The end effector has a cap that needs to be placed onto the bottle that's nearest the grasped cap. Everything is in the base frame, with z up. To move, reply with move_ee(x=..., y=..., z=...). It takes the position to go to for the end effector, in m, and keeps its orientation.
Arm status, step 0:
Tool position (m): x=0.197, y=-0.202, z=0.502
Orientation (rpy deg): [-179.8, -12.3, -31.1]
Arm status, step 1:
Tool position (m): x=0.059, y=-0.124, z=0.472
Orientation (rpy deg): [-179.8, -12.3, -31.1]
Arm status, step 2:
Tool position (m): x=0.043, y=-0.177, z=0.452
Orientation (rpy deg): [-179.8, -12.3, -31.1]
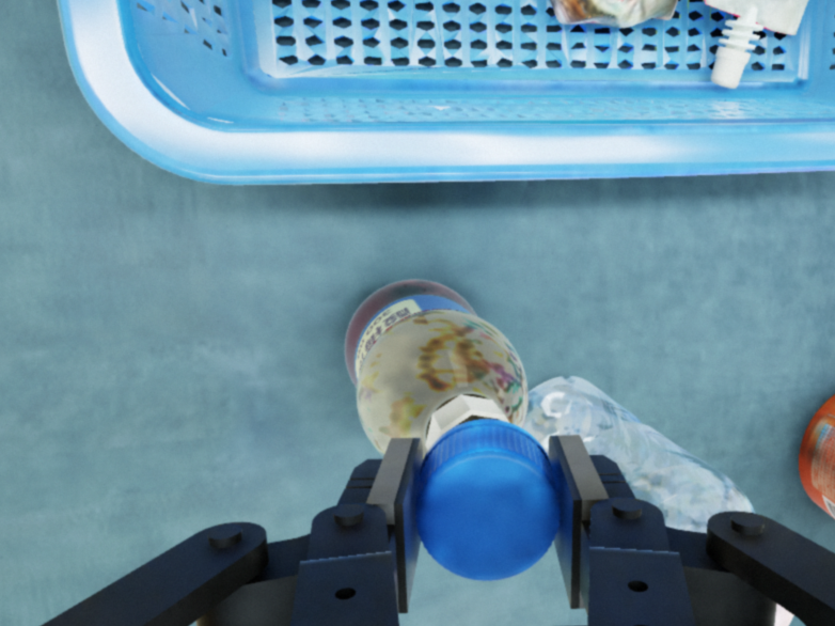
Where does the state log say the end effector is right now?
x=0.043, y=-0.177, z=0.452
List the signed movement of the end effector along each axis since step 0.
x=-0.154, y=0.025, z=-0.050
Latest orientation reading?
[-179.8, -12.3, -31.1]
